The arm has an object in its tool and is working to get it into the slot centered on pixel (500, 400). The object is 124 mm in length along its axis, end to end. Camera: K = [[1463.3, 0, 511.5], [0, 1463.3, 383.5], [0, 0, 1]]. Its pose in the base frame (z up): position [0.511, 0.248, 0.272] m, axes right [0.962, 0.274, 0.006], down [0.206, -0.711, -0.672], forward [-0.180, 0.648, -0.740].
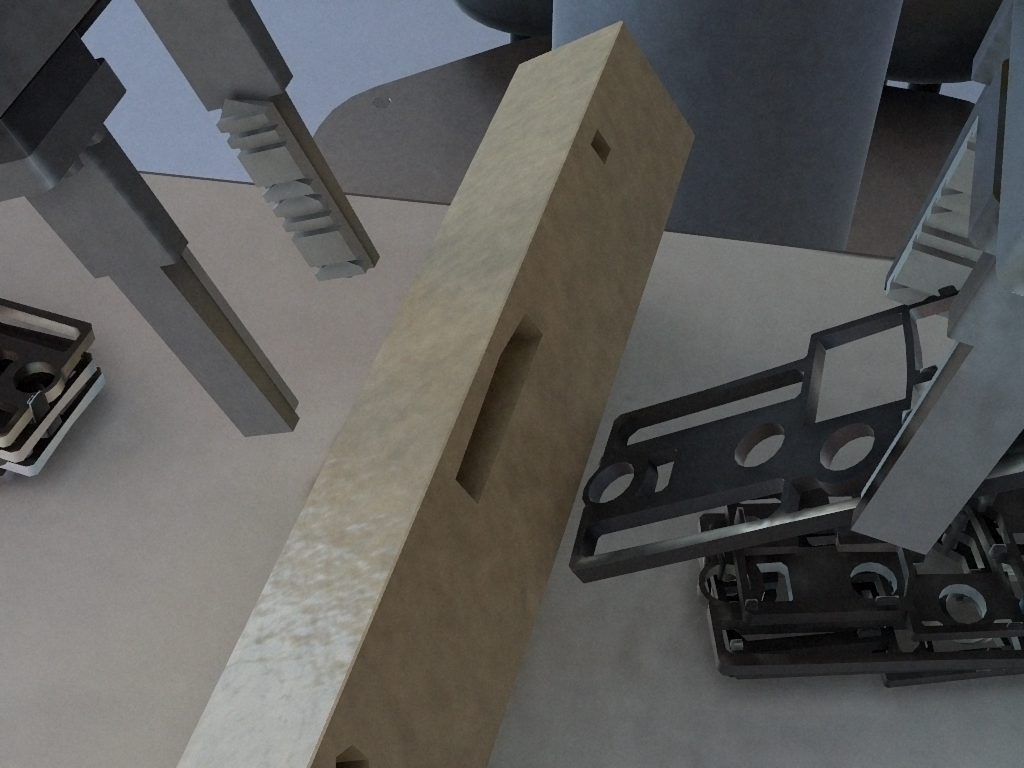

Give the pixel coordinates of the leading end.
(587, 498)
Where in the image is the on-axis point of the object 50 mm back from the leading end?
(831, 434)
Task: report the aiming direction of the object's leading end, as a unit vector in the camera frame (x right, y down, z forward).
[-0.78, 0.26, 0.57]
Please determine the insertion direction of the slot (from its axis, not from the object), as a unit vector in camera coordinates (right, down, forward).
[-0.79, 0.22, 0.57]
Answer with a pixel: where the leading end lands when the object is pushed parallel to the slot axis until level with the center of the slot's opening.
(576, 501)
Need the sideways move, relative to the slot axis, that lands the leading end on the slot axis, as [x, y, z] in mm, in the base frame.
[-15.2, 1.5, 21.7]
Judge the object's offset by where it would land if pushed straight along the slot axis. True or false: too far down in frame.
True
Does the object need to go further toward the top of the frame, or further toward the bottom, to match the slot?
Further toward the top
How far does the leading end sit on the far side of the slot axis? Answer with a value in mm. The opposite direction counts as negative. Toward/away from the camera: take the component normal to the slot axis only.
16
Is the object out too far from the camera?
Yes
